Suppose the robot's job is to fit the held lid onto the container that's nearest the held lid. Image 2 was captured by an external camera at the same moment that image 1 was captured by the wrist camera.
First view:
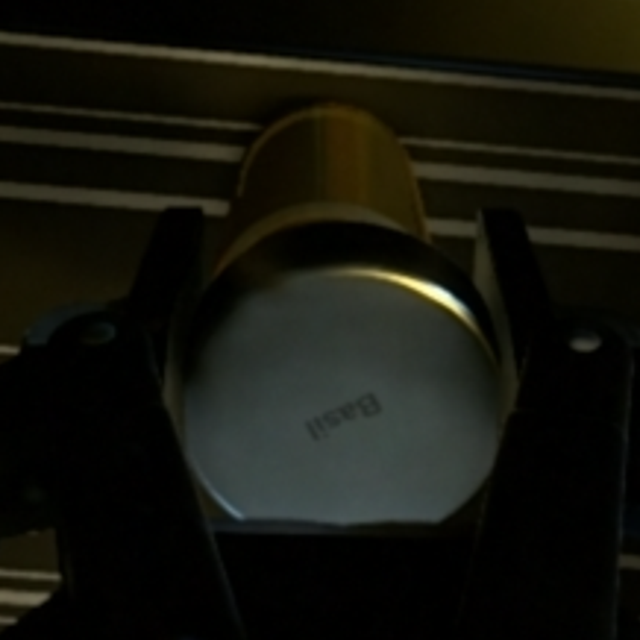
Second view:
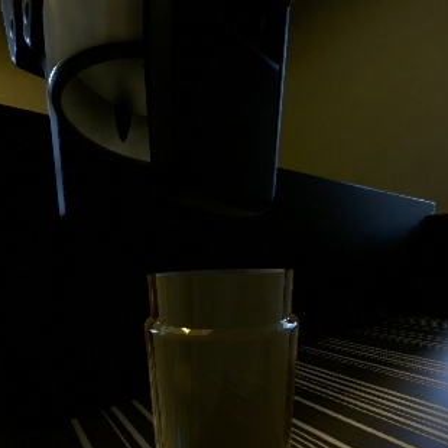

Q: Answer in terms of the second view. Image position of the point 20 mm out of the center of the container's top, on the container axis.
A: [218, 238]

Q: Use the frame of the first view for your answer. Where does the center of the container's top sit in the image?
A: [325, 319]

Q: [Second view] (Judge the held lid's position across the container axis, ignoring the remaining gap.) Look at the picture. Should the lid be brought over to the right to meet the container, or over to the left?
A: right

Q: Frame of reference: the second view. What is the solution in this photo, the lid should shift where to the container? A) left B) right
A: B

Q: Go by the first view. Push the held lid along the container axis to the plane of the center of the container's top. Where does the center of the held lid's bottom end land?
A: [338, 248]

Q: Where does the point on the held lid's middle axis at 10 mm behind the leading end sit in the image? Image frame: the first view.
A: [343, 401]

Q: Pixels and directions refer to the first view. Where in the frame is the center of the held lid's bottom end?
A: [341, 359]

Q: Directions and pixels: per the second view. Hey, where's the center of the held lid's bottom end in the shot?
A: [164, 130]

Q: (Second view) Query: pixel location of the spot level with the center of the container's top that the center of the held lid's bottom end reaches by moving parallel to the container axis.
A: [176, 319]

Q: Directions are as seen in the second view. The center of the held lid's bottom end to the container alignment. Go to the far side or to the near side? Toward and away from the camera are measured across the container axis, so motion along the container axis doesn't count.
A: far side

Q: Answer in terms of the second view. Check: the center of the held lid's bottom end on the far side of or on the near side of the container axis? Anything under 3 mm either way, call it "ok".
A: near side

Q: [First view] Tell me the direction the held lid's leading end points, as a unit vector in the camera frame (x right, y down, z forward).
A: [-0.02, -0.30, 0.95]

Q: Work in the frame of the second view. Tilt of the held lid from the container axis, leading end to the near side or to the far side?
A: near side

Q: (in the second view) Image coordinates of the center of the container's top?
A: [220, 312]

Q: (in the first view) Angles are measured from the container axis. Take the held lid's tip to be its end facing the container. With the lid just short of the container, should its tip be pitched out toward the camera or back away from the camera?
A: Back away from the camera

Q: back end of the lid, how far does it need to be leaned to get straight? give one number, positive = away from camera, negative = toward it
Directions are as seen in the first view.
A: -6°
